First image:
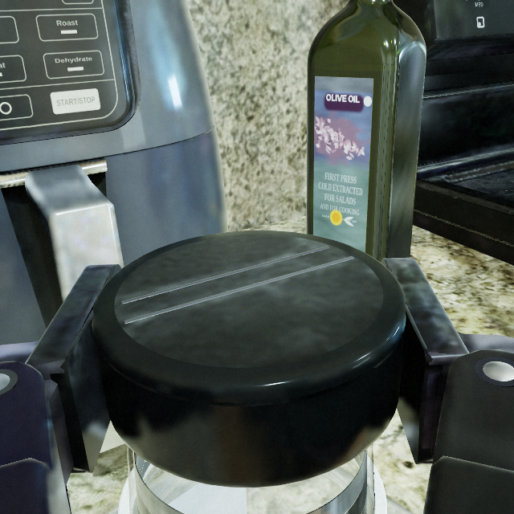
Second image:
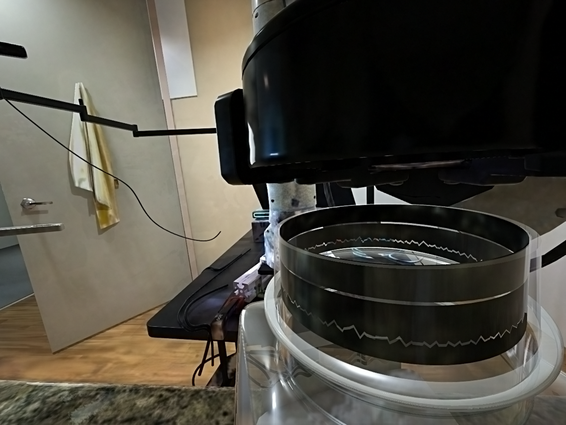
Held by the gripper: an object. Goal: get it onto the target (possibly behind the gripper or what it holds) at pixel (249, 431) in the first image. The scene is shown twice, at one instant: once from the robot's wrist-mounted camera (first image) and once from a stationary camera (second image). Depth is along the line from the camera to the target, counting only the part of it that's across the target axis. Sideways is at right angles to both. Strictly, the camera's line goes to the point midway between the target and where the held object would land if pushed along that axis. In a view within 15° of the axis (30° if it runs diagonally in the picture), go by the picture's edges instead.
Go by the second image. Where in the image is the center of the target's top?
(381, 222)

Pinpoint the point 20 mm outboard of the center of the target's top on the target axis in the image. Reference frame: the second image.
(381, 128)

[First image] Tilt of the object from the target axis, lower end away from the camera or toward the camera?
Away

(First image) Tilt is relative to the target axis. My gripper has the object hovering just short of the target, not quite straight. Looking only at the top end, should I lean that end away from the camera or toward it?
Away from the camera.

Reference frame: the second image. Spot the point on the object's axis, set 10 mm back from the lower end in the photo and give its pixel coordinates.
(377, 113)

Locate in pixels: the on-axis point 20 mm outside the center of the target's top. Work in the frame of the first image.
(246, 346)

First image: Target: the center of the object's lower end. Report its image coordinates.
(252, 376)

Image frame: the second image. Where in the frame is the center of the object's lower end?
(376, 162)

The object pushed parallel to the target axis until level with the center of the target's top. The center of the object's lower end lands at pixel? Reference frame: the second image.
(377, 222)

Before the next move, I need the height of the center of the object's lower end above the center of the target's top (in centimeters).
1.3

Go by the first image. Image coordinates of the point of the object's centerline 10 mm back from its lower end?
(250, 332)

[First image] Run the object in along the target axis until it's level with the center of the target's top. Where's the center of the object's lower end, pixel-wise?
(254, 431)
